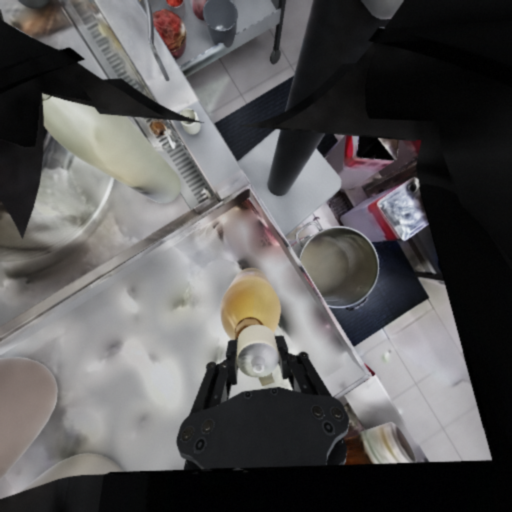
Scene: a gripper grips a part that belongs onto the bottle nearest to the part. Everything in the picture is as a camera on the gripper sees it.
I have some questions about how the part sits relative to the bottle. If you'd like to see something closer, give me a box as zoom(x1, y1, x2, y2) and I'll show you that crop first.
zoom(220, 300, 320, 400)
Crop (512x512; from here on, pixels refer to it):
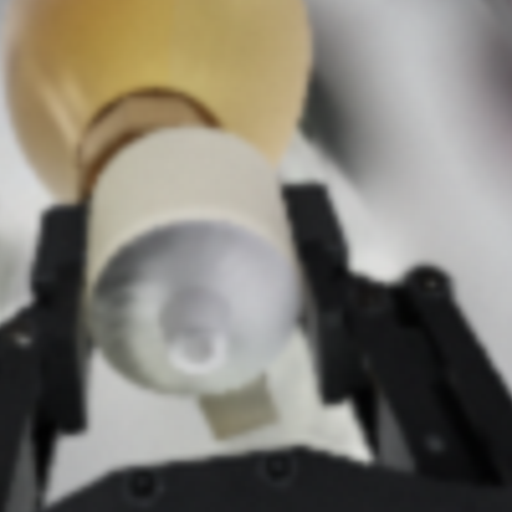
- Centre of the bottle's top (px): x=152, y=198
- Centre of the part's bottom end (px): x=186, y=208
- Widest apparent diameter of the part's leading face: 194 px
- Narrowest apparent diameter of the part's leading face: 167 px
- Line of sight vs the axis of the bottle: 27°
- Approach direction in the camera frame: [-0.04, -0.01, 1.00]
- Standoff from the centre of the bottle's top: 0.45 cm
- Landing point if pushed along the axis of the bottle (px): x=185, y=196
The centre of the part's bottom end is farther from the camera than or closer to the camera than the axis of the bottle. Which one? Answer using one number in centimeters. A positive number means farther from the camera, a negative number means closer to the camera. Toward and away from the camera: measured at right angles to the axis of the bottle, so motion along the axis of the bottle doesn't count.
-0.02
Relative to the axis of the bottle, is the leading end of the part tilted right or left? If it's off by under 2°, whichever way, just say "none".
none
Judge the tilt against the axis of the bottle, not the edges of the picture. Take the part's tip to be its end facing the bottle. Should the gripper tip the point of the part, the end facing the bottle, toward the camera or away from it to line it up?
Away from it
